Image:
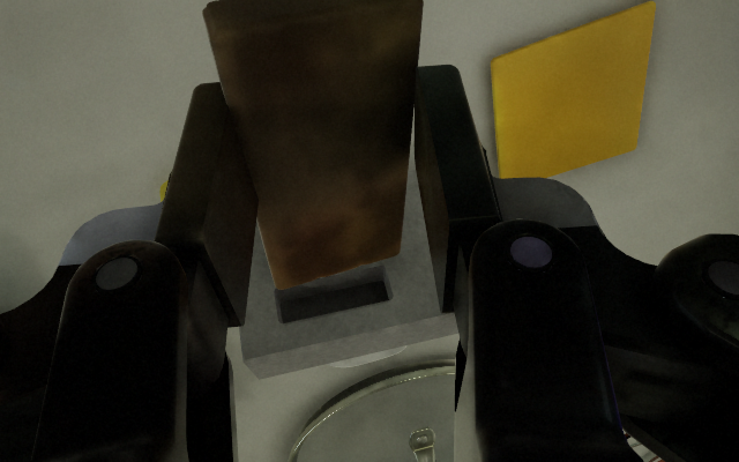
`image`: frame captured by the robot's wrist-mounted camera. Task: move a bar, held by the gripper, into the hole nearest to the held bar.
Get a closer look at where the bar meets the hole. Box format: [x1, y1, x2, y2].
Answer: [130, 0, 570, 440]
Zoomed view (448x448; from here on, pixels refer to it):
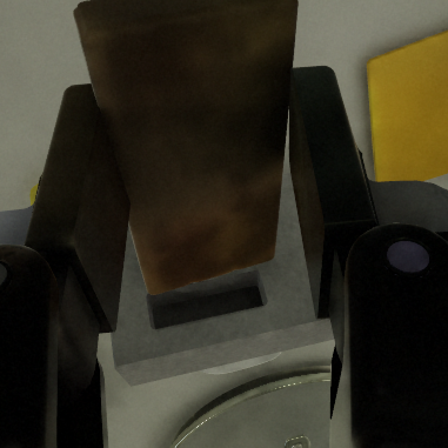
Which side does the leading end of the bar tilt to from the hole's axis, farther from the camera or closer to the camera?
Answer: Closer
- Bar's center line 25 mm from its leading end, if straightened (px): (201, 213)
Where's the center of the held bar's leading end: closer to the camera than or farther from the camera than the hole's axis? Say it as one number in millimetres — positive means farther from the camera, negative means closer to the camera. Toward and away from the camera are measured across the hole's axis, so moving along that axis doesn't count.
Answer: 0
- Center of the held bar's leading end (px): (208, 263)
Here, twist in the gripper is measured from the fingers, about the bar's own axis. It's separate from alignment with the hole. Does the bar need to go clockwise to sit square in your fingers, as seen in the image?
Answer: Yes
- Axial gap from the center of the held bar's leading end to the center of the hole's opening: 23 mm
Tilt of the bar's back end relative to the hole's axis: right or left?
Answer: Right
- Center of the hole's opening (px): (206, 299)
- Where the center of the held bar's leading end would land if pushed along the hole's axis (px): (212, 297)
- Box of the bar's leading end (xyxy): [139, 231, 276, 299]
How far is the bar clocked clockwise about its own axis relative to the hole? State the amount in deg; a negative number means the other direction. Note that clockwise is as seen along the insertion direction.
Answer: -6.8
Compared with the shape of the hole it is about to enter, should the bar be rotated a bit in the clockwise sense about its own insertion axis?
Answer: Yes
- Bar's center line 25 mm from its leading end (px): (202, 195)
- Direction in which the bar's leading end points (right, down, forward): [-0.01, 0.62, 0.79]
